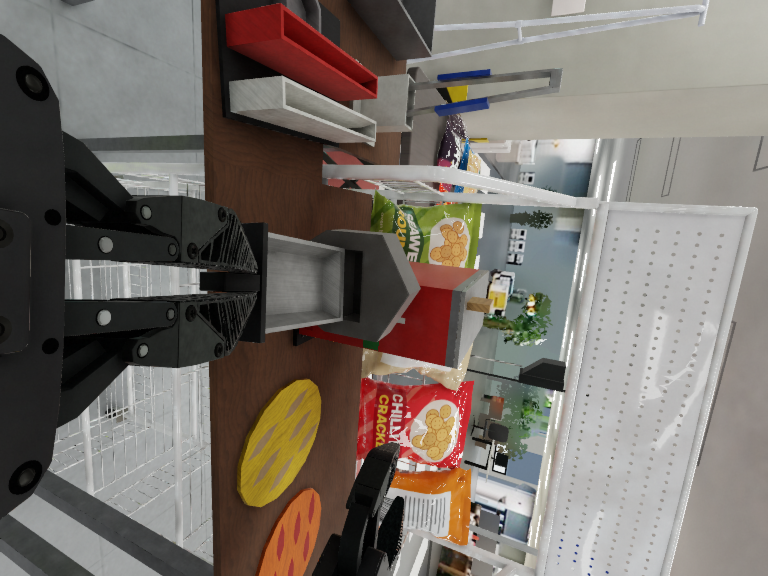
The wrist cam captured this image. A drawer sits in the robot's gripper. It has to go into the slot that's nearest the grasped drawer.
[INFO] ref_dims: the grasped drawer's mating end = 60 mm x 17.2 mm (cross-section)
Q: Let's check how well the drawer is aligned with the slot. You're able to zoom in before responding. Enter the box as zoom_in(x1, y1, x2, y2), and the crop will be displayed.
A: zoom_in(150, 170, 410, 430)
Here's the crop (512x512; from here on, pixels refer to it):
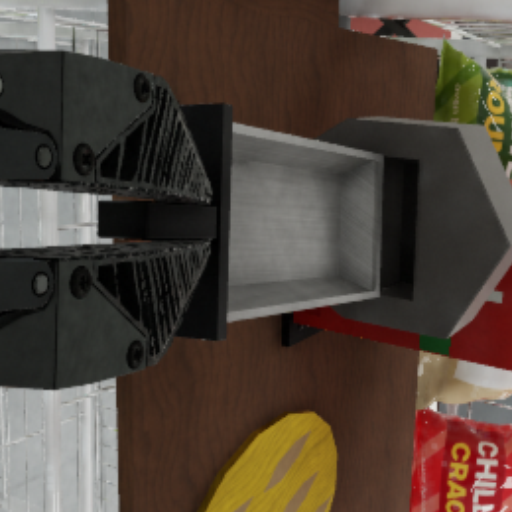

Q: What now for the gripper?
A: Swing the drawer's back end 9.4° down in the image and 3.8° away from the camera, pivoting on its leading end. Roll it 6.0° clockwise, as seen from its back end. Move the drawer 5.7 mm down in the image and 7.8 mm towards the camera. Then slide it straight in.
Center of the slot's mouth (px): [396, 229]
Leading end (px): [364, 225]
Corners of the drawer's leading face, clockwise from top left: [348, 155], [383, 154], [379, 297], [344, 294]
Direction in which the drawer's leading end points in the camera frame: [0.38, 0.00, 0.92]
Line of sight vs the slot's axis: 30.3°
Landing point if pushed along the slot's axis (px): [377, 221]
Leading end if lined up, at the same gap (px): [383, 233]
